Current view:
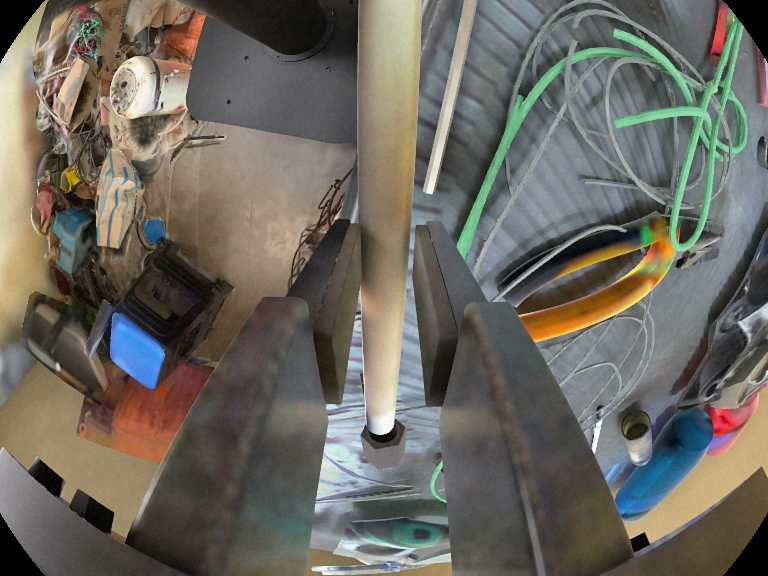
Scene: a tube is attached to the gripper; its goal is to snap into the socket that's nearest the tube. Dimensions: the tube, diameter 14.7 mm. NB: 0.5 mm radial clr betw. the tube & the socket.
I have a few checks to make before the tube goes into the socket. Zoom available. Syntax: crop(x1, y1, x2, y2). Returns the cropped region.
crop(300, 330, 450, 480)
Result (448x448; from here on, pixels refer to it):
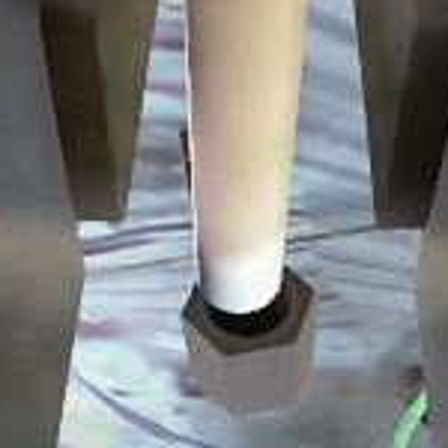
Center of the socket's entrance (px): (248, 302)
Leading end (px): (239, 278)
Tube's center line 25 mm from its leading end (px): (240, 202)
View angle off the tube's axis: 29°
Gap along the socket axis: 11.4 mm
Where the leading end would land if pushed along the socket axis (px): (242, 311)
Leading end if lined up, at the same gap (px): (244, 268)

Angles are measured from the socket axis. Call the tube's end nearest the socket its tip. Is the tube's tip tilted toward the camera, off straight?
No.

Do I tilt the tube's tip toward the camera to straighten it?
Yes.

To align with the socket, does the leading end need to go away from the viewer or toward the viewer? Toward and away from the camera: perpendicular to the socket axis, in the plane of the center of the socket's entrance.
Away

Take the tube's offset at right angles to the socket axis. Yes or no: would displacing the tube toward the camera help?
No

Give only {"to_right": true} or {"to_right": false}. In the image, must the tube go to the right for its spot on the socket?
{"to_right": true}

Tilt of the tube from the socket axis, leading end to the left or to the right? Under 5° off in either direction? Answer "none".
none

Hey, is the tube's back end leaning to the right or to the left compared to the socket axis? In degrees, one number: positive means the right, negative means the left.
3
